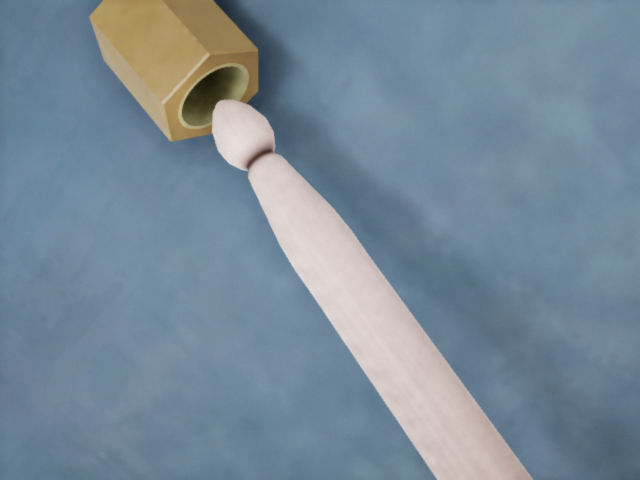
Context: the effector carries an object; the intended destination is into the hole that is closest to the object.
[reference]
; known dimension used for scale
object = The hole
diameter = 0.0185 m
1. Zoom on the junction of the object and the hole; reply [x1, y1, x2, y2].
[140, 0, 440, 300]
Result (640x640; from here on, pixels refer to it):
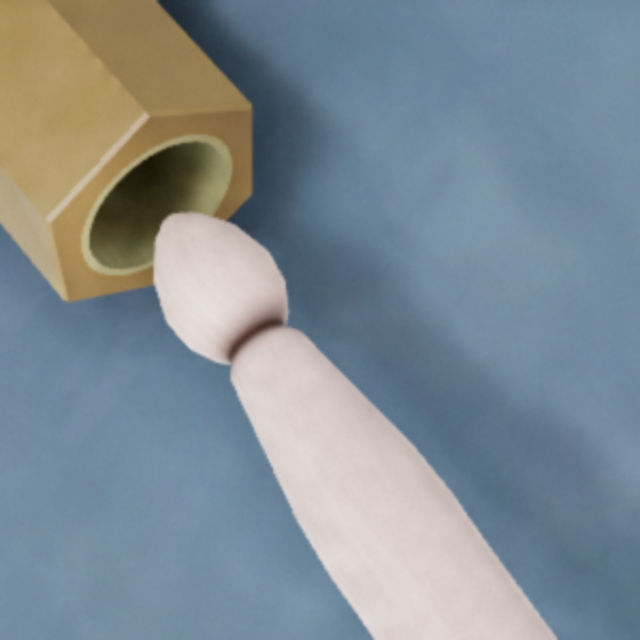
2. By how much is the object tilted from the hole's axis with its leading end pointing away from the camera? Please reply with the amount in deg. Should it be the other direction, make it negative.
4.3
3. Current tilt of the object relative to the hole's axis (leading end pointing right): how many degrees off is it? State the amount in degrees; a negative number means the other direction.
4.6
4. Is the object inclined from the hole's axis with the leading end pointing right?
yes
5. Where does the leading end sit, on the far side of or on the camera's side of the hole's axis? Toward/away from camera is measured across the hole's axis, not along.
far side
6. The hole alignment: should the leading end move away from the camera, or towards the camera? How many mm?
1.6 mm towards
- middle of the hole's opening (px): (158, 207)
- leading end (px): (170, 219)
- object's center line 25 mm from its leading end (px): (286, 381)
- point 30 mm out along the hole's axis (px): (322, 396)
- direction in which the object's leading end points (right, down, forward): [-0.55, -0.77, 0.33]
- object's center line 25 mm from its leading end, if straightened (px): (305, 374)
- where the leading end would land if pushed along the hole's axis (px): (164, 212)
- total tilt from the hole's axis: 6.2 deg
